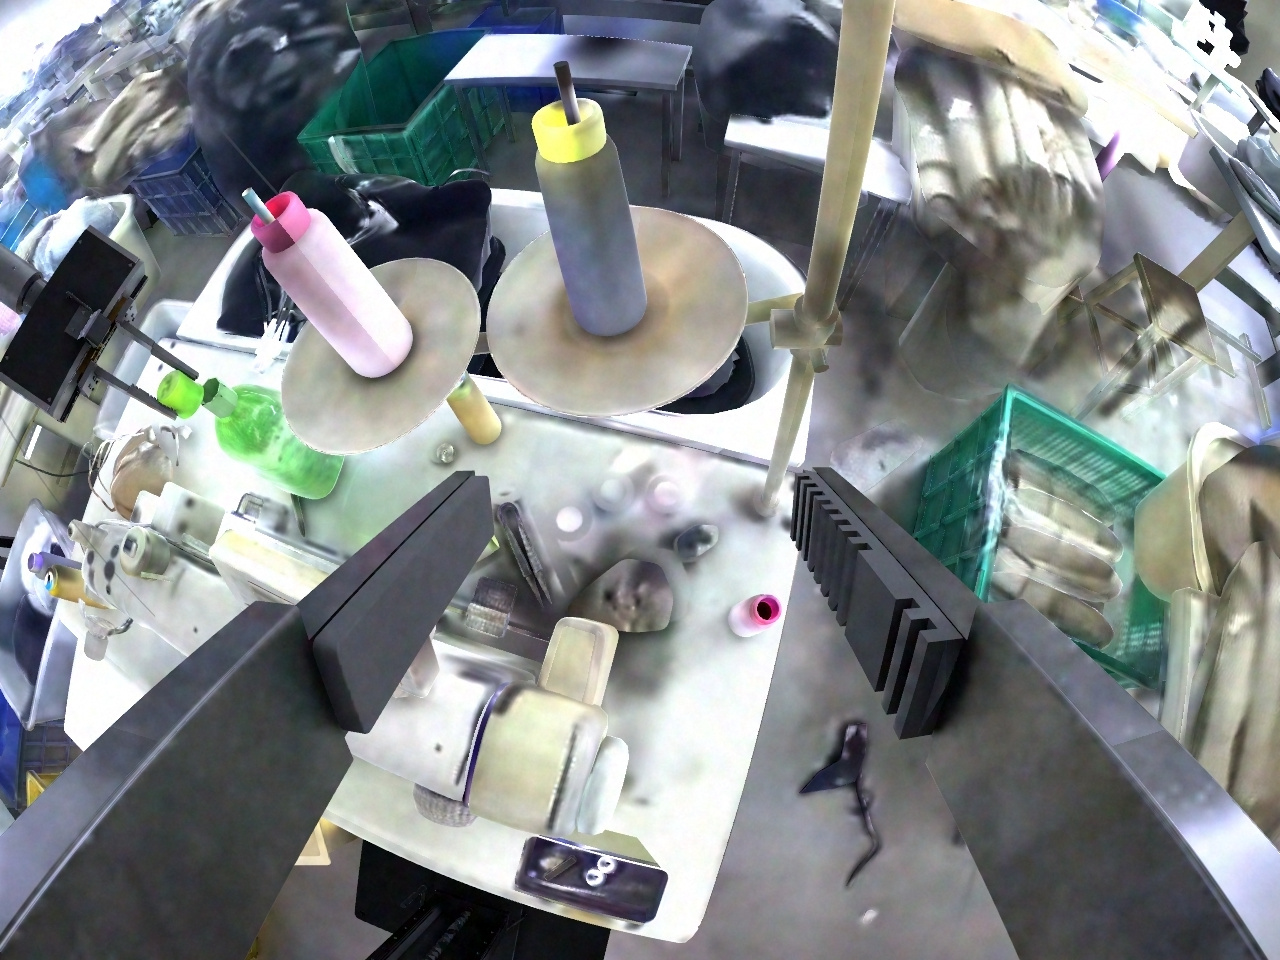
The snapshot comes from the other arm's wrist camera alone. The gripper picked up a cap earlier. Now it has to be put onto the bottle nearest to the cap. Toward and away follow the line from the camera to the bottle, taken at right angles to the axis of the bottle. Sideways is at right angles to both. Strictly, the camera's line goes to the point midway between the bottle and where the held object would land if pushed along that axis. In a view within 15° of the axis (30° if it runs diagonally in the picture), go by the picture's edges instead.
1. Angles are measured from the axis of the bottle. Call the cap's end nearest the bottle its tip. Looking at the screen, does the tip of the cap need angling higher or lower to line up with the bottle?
Higher

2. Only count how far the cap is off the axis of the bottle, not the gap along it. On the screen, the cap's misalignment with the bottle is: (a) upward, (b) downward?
(b) downward

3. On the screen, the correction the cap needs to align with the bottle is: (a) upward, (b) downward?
(a) upward

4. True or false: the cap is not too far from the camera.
False

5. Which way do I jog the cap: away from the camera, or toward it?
toward

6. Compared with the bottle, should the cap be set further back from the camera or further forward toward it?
Further forward
